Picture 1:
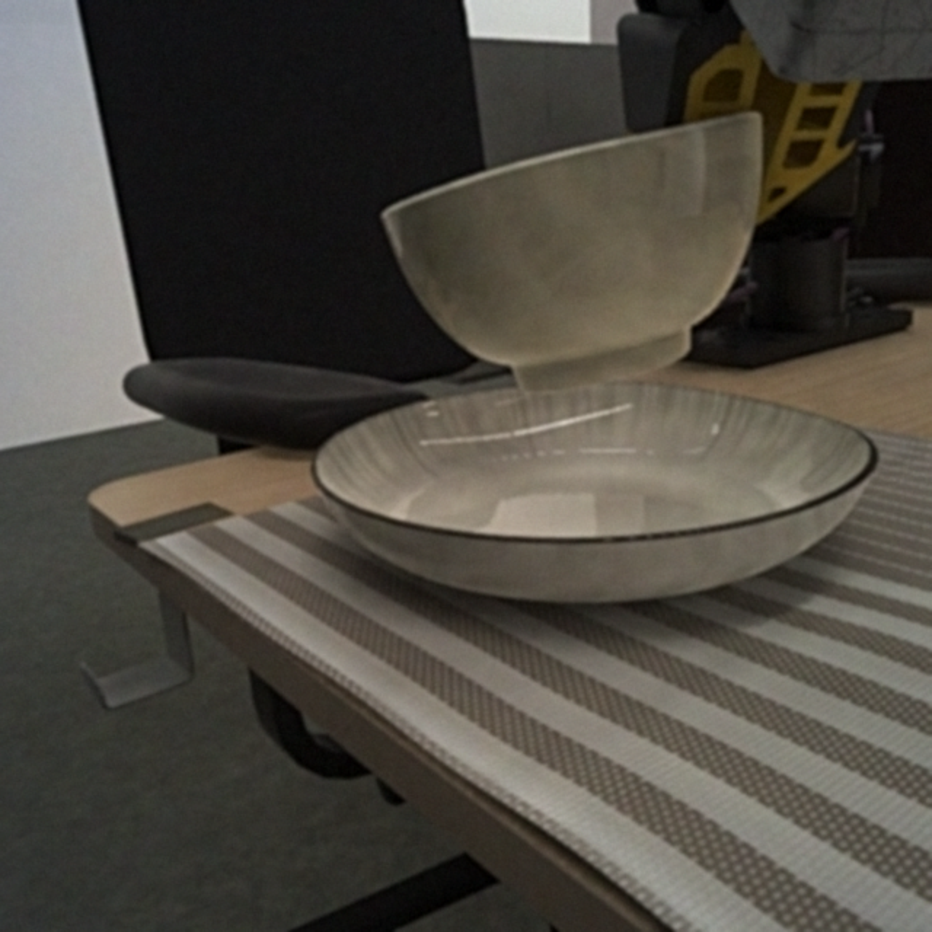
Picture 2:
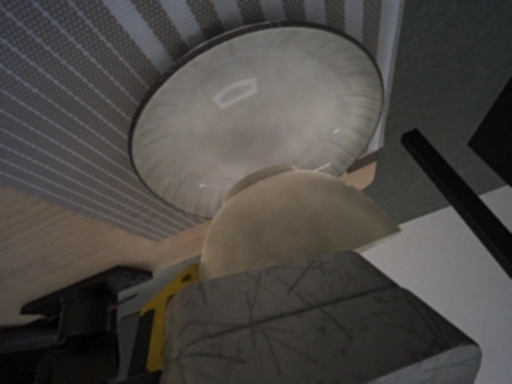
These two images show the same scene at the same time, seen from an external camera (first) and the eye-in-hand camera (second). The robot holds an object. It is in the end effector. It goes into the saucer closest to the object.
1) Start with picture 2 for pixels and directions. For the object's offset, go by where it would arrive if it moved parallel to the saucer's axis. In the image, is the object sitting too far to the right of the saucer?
No

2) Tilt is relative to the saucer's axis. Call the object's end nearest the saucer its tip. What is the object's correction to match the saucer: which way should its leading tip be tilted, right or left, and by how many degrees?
Right, 7 degrees

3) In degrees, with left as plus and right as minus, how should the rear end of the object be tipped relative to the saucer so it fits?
+7°

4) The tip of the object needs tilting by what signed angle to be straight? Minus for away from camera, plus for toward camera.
-9°

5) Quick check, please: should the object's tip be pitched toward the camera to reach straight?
No

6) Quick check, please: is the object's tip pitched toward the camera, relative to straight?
Yes

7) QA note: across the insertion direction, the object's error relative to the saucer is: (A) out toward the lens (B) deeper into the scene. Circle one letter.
B

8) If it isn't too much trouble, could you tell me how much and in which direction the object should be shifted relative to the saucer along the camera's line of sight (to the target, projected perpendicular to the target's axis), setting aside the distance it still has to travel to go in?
1.2 mm toward the camera

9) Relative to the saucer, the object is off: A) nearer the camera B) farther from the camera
B
